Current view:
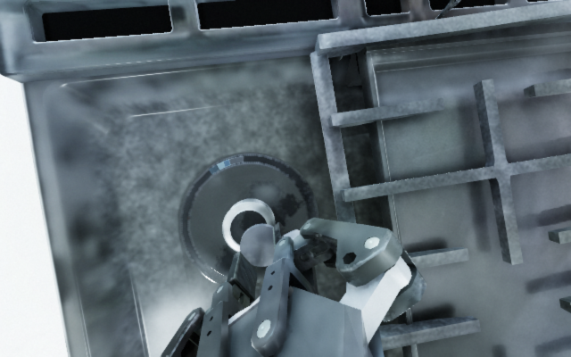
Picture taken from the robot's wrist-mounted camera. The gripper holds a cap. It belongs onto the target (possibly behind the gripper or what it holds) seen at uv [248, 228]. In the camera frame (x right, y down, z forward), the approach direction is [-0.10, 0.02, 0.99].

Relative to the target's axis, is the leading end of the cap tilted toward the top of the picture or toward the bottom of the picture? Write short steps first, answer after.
Leading end at (262, 243)
10 mm back along its center line: (262, 249)
If it were straight, that would be at (262, 247)
The difference has a component of 2.2 px toward the bottom of the picture
At about 1.31 px/mm, that's 2.2 / 1.31 = 1.7 mm
Its tail end leans asin(1.7 / 10) = 10° that way, so its leading end points toward the top of the picture
Answer: up

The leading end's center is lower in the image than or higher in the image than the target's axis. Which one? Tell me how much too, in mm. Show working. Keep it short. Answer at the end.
Leading end at (262, 243), target at (248, 228)
Gap along the axis ≈ 4.9 mm
Pushed straight on, it lands at (262, 242)
Its miss has a component of 13.9 px toward the bottom of the picture
Scale that way ≈ 1.2 px/mm
Offset = 13.9 / 1.2 = 11.6 mm
Answer: 11.6 mm lower
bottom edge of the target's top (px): (248, 248)
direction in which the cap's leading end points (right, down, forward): [-0.10, -0.15, 0.98]
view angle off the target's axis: 12°
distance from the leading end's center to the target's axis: 16.0 mm
